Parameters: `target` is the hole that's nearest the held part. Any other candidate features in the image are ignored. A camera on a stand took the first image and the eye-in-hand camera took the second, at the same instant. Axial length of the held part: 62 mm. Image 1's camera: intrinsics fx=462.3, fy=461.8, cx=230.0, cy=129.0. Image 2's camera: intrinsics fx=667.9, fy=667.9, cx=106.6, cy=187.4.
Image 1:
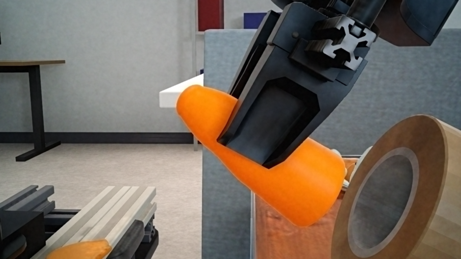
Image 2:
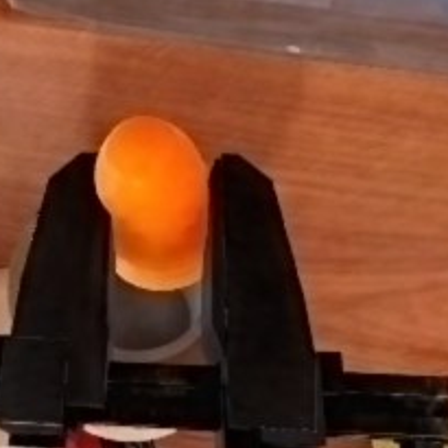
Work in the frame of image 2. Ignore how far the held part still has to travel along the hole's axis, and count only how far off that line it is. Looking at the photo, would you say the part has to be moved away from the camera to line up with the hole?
No
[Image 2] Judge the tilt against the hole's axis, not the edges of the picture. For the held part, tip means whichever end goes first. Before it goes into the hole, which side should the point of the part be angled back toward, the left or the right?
It should be angled back toward the left.
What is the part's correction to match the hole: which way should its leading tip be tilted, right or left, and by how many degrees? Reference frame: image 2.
Left, 8 degrees
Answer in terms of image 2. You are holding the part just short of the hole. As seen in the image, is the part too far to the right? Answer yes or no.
Yes
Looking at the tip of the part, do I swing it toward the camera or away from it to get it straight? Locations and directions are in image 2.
Toward
